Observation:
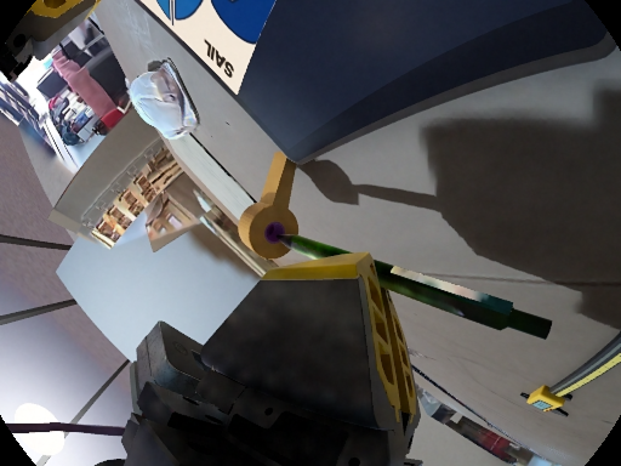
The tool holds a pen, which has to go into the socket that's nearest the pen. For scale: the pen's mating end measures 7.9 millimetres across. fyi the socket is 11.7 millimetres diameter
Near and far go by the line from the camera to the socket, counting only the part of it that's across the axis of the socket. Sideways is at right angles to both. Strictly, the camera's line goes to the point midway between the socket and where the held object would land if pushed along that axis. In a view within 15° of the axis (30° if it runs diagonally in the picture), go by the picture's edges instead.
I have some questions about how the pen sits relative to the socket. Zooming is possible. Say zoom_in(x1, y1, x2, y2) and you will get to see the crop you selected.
zoom_in(220, 180, 350, 310)
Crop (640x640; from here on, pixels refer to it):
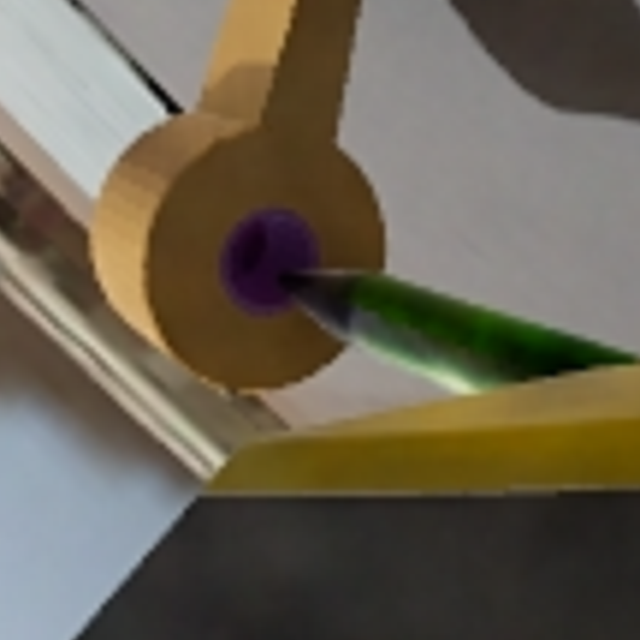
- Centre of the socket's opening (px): [270, 262]
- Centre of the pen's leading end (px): [282, 279]
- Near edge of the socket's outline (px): [233, 243]
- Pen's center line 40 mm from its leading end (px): [475, 350]
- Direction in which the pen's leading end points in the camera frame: [-0.61, -0.17, 0.77]
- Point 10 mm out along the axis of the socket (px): [303, 278]
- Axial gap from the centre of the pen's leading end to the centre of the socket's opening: 1 mm
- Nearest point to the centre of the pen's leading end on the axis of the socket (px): [272, 263]
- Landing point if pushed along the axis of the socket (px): [281, 278]

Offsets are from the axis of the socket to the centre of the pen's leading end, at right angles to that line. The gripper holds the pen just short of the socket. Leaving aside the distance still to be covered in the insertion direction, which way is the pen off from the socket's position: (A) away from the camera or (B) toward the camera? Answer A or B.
A

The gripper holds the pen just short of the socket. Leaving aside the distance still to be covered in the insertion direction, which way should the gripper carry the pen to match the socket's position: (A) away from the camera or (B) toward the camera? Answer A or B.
B

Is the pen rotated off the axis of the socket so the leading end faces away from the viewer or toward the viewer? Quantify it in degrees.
Toward, 4 degrees

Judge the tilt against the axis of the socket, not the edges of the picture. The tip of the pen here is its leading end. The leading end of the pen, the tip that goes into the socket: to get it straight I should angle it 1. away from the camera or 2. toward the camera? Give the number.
1

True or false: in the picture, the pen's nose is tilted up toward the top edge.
False

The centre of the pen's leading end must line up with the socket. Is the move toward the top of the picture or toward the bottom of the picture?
Up
